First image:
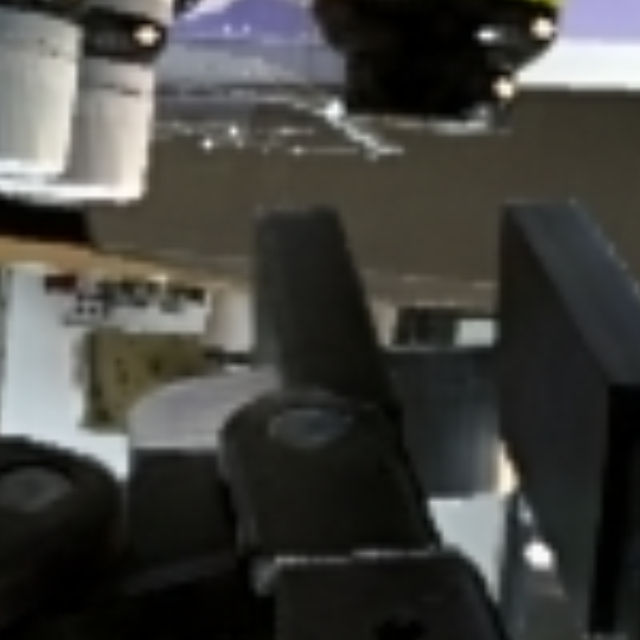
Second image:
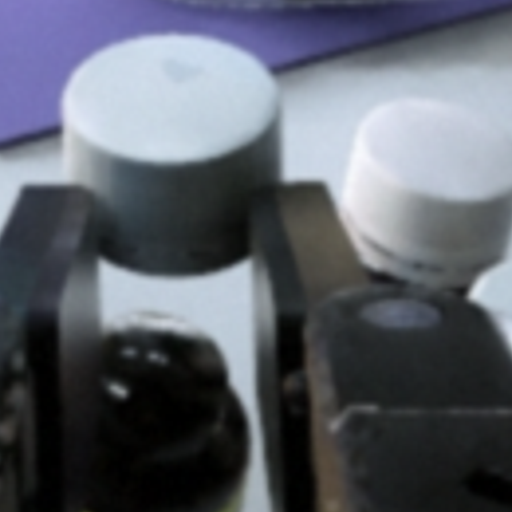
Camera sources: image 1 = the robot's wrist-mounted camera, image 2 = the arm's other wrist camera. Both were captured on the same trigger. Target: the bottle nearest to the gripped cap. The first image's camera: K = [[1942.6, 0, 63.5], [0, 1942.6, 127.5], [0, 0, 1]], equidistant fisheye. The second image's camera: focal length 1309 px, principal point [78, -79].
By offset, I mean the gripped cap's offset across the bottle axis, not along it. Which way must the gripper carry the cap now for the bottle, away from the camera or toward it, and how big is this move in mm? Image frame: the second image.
Toward the camera, 2 mm.
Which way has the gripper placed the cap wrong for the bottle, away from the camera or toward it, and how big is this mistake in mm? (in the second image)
Away from the camera, 2 mm.
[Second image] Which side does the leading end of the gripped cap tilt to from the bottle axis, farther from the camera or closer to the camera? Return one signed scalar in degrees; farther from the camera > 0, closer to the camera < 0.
1
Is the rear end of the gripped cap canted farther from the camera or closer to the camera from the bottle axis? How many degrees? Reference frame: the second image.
1 deg closer
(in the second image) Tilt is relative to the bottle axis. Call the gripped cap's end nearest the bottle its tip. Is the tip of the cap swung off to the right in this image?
Yes.
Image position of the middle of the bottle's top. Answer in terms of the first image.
[426, 121]
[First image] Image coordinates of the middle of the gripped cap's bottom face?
[401, 346]
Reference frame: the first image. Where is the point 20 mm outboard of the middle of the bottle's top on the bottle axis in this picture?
[407, 336]
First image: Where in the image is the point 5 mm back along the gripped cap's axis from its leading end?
[403, 400]
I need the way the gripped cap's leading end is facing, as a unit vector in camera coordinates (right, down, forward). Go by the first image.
[-0.02, -0.99, 0.10]
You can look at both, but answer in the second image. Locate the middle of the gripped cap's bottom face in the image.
[174, 203]
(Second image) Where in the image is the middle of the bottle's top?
[153, 367]
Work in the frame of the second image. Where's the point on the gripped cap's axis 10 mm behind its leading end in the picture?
[171, 124]
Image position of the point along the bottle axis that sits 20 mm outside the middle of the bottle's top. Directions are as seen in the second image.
[172, 223]
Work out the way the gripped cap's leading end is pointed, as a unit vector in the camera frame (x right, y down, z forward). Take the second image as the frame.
[0.06, 0.88, 0.48]
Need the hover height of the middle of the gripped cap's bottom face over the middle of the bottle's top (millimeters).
21
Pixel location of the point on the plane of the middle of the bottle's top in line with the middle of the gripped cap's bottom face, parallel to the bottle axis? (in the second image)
[154, 353]
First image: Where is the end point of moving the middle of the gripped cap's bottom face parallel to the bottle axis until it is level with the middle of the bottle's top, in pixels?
[421, 123]
